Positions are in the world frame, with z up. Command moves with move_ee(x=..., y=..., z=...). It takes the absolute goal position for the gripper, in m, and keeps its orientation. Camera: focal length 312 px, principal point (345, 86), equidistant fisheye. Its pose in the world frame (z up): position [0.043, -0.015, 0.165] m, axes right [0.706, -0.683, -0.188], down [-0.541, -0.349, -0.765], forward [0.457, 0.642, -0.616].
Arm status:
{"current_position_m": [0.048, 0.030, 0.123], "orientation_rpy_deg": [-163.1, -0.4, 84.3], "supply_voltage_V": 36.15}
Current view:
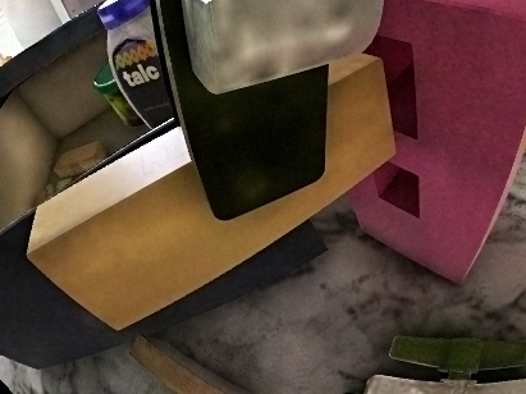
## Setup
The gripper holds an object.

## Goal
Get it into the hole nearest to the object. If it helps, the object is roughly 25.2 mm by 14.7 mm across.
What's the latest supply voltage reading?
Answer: 36.15 V
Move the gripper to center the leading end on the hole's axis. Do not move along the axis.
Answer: move_ee(x=0.048, y=0.030, z=0.123)
